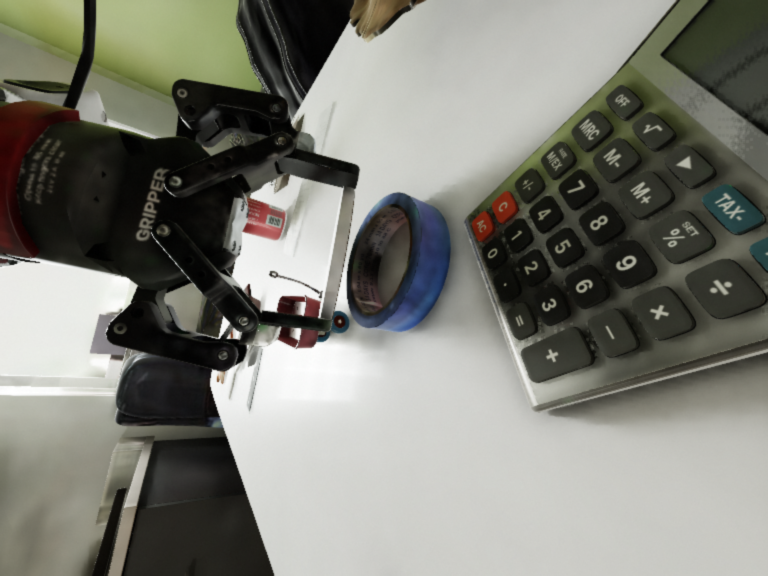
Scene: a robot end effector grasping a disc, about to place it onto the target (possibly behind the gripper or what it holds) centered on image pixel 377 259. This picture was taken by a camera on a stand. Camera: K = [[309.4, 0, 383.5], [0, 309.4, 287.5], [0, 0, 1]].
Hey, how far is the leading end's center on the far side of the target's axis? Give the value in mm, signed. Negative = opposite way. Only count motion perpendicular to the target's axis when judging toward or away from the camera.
14.2
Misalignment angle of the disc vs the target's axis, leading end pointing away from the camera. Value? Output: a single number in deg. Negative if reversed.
-19.6
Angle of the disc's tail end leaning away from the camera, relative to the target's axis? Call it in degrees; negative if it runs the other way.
19.6
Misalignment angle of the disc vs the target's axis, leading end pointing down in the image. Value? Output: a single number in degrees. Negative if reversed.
-4.6
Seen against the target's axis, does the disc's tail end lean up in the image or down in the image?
down
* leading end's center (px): [340, 260]
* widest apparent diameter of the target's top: 139 px
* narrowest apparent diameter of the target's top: 68 px
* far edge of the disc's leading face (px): [338, 256]
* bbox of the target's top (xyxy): [345, 192, 421, 327]
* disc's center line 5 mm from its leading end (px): [333, 258]
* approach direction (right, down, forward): [0.83, 0.20, 0.52]
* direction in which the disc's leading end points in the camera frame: [0.96, 0.18, 0.20]
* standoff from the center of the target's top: 20.8 mm
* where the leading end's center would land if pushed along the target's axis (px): [365, 267]
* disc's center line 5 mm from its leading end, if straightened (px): [334, 258]
